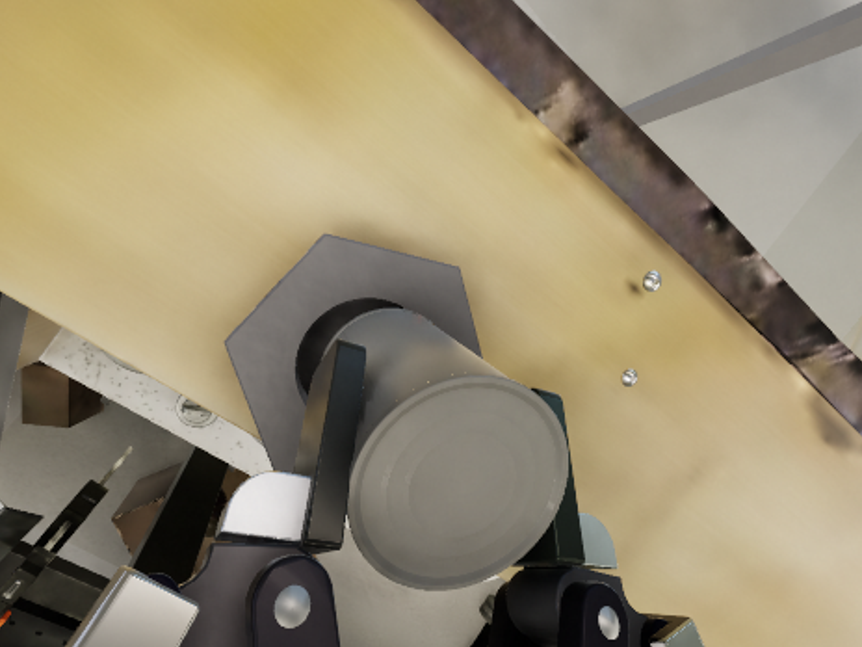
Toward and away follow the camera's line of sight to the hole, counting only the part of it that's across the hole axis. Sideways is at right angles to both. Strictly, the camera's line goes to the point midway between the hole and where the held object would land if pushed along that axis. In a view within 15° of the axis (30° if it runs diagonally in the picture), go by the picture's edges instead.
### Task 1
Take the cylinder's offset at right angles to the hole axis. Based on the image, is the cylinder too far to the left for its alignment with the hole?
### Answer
No
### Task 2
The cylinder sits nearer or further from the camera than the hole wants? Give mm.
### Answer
Further, 4.3 mm.
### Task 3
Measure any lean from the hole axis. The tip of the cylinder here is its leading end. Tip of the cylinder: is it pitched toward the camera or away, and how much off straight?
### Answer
Toward, 4.0°
